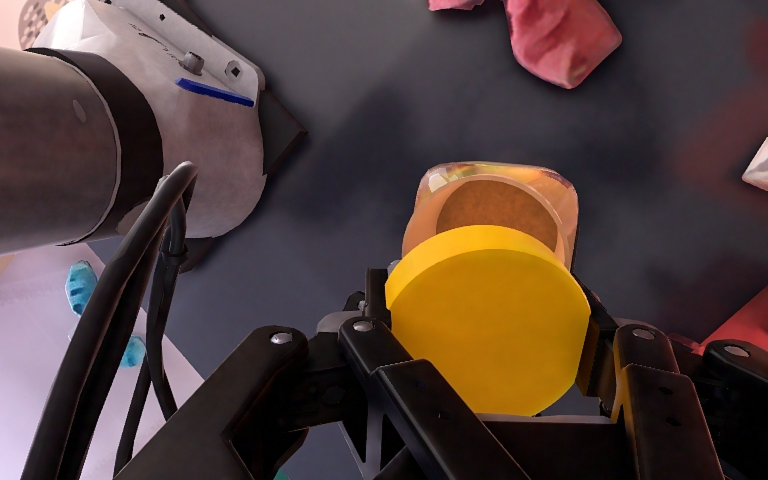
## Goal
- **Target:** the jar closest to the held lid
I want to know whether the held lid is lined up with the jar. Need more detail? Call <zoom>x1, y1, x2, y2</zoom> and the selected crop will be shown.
<zoom>310, 110, 680, 480</zoom>
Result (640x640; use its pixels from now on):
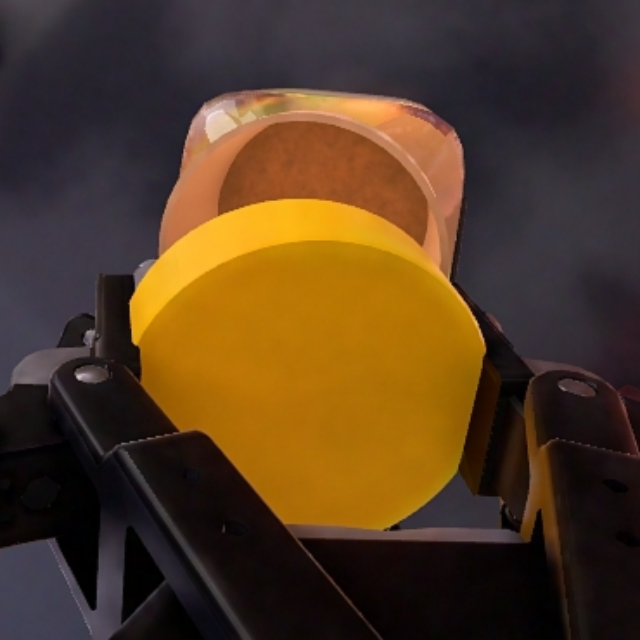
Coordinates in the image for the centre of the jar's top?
(297, 256)
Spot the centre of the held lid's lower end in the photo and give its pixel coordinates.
(286, 356)
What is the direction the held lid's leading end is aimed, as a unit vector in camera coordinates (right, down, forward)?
[-0.01, -0.39, 0.92]
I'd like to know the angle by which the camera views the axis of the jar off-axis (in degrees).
12
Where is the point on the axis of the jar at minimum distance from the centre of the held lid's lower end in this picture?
(287, 273)
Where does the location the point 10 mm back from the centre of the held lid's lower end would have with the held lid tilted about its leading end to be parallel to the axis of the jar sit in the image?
(279, 374)
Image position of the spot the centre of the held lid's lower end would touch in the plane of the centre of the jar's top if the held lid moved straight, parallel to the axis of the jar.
(296, 333)
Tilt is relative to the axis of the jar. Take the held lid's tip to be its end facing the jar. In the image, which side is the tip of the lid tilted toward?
Left
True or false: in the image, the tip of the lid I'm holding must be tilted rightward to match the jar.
True
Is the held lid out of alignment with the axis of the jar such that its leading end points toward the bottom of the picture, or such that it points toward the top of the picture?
up
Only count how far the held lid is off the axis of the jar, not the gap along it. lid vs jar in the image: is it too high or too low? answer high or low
low
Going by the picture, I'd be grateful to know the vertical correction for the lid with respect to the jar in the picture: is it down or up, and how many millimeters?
Up, 14.8 mm
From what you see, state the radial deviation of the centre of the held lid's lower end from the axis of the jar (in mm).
14.8
